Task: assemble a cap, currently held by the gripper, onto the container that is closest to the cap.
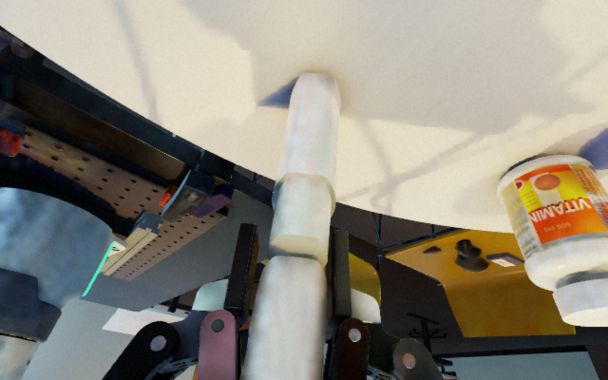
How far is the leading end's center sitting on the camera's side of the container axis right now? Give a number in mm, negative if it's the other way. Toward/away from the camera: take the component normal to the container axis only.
-15.8
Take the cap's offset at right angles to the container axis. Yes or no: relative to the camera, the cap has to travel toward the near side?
Yes
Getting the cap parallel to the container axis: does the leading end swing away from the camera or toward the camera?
toward
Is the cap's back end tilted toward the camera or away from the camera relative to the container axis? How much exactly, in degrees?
toward, 8.2°
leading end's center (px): [293, 284]
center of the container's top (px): [297, 258]
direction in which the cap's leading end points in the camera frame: [0.08, -0.70, 0.70]
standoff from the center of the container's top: 5.4 mm
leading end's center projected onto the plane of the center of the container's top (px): [294, 272]
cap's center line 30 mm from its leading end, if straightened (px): [284, 364]
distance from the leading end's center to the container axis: 15.8 mm
